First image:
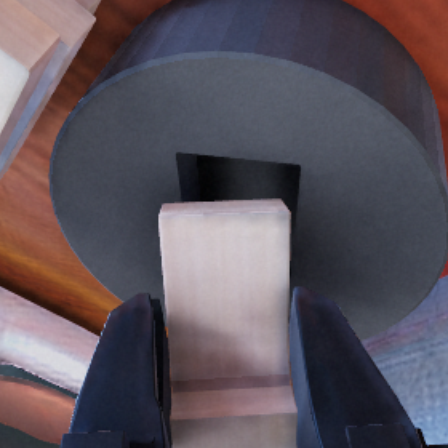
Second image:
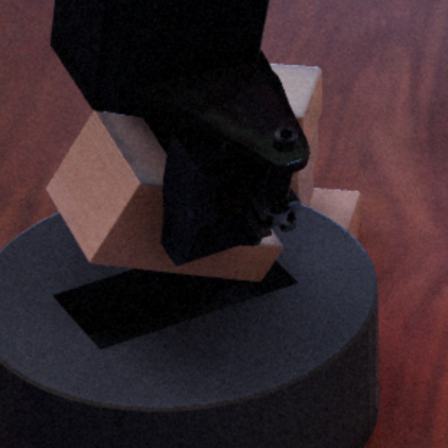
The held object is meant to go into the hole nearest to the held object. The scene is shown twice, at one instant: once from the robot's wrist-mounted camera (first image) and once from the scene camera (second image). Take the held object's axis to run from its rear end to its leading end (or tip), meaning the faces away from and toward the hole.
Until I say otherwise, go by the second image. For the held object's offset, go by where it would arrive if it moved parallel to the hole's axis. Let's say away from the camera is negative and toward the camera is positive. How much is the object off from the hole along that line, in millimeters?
+2 mm

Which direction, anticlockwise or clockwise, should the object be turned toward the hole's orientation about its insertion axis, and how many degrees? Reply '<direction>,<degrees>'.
clockwise,2

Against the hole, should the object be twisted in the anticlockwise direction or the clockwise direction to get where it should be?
clockwise

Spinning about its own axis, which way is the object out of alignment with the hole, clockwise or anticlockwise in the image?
It's out anticlockwise.

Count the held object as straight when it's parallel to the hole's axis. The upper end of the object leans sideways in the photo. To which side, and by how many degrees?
Right, 32°

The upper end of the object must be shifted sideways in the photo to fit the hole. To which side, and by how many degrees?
Left, 32°

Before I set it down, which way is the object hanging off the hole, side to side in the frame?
Left
